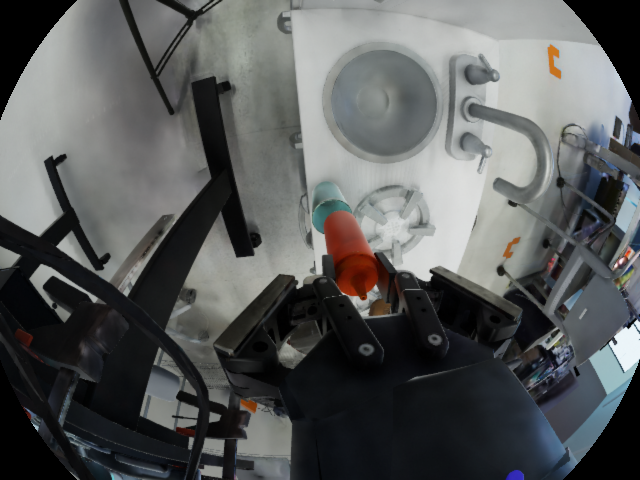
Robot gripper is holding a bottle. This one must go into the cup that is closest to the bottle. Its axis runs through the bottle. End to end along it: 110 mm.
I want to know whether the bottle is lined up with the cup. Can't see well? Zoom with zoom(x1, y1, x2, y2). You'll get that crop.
zoom(220, 140, 440, 360)
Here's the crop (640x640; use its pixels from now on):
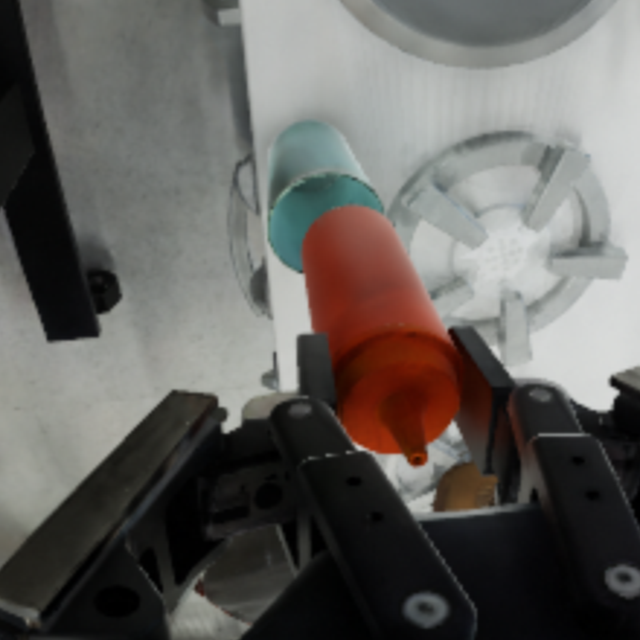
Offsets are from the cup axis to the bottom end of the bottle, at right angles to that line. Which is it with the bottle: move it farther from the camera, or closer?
Move it farther from the camera, 9.0 mm.
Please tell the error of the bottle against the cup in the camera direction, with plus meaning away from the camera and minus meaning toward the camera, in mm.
-9.0 mm
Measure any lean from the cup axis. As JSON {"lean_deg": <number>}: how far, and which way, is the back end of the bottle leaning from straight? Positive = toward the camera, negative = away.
{"lean_deg": 9}
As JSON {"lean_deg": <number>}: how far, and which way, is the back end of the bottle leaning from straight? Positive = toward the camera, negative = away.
{"lean_deg": 9}
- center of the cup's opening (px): (326, 227)
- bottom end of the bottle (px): (350, 250)
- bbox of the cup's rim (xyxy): [269, 175, 383, 274]
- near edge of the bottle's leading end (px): (338, 206)
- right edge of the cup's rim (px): (382, 212)
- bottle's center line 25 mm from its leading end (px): (360, 282)
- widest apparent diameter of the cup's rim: 114 px
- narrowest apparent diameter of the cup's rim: 97 px
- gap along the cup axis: 34.0 mm
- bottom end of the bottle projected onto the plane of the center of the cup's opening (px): (336, 204)
